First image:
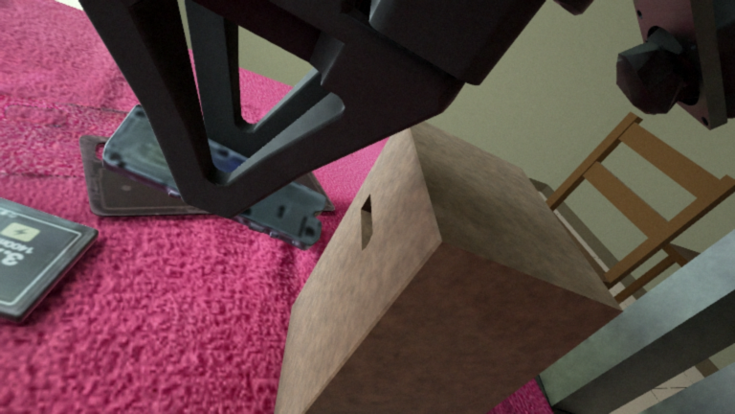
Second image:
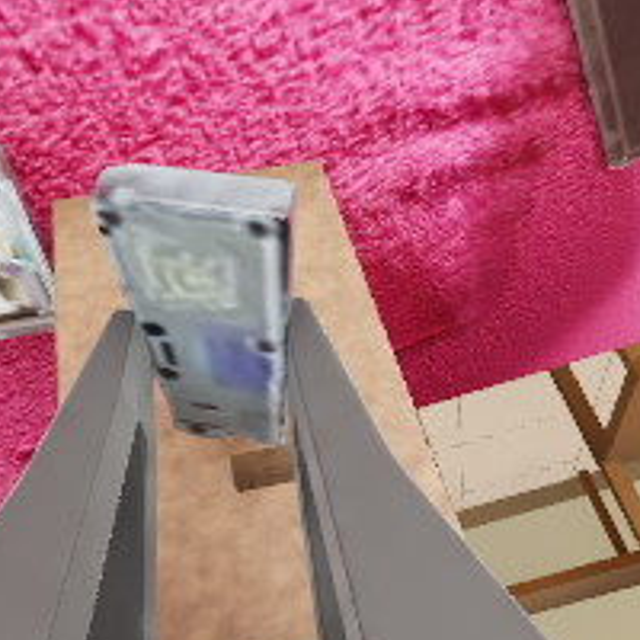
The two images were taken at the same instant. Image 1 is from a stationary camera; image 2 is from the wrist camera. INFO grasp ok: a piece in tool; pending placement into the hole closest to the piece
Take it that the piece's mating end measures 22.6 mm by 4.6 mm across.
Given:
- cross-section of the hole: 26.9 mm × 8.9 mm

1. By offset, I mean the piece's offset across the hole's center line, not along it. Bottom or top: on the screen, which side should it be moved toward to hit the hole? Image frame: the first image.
top

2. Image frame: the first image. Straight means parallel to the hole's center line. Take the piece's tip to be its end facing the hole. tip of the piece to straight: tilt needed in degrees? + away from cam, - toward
-4°

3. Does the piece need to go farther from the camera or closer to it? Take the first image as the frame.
Farther from the camera, by 9 mm.

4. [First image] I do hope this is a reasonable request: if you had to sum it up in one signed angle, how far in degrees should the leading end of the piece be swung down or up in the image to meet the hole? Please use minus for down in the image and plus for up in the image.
+4°
